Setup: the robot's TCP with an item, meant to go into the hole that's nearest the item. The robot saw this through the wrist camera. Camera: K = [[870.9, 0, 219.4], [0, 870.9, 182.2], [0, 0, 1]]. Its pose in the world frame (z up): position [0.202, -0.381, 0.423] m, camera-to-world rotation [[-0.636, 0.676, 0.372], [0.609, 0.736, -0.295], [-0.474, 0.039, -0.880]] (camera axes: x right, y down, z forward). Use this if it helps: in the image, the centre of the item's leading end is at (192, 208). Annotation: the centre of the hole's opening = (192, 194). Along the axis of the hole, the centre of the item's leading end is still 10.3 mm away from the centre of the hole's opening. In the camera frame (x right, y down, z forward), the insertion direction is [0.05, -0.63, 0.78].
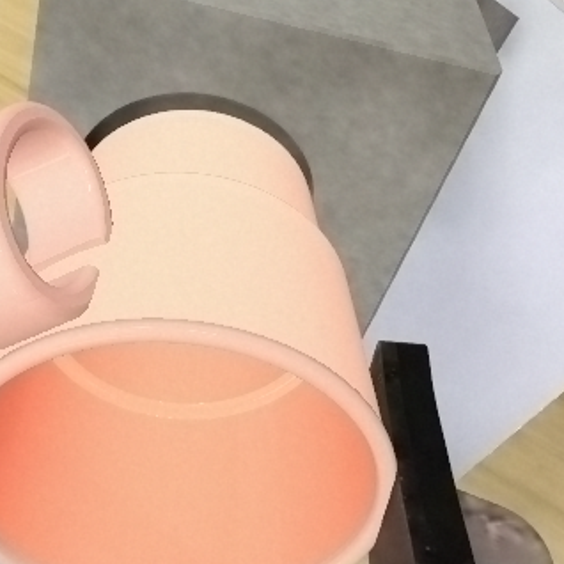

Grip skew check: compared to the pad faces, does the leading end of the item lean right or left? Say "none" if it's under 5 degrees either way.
none

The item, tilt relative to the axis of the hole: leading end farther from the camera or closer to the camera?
Farther

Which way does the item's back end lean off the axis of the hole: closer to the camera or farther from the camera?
Closer

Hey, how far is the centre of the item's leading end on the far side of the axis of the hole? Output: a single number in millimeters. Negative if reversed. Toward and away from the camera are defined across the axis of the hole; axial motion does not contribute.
-5

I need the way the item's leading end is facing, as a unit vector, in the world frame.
[-0.09, -0.64, -0.76]

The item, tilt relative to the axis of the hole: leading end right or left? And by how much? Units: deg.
Left, 1 degree

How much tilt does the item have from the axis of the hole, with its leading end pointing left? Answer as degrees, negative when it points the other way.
1

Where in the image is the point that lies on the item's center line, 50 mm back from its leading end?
(175, 403)

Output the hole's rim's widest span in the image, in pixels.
243 px

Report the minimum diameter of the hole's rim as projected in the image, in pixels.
185 px

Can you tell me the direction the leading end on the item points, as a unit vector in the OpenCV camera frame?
[0.03, -0.57, 0.82]

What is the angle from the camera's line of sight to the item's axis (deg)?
36 degrees

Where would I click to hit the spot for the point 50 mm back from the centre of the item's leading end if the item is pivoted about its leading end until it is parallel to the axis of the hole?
(167, 420)

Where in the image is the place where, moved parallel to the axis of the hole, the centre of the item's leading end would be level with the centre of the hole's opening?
(196, 176)
